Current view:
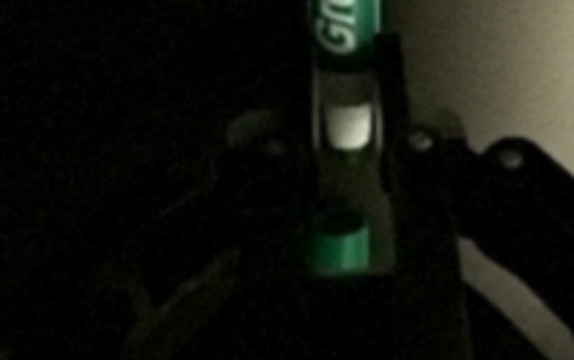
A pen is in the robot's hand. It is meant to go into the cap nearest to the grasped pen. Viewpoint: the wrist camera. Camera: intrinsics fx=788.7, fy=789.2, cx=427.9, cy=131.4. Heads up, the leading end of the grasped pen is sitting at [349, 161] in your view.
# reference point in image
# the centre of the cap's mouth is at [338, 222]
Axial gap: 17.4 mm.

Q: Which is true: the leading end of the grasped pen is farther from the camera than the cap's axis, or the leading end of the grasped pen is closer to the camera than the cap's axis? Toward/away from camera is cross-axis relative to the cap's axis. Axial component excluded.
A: farther

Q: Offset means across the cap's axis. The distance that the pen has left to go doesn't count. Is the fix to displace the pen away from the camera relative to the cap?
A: No

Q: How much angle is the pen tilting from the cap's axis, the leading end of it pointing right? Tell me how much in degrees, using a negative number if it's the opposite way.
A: 1

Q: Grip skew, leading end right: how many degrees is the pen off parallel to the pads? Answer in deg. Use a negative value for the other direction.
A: 0

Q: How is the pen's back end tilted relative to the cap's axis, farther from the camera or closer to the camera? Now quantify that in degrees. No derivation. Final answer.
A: closer, 5°

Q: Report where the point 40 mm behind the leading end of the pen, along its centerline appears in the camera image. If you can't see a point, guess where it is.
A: [344, 26]

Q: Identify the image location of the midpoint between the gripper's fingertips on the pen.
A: [345, 62]

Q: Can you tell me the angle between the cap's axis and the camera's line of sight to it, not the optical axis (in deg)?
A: 60°

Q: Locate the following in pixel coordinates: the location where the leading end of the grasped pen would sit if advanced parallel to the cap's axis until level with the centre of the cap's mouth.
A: [350, 216]
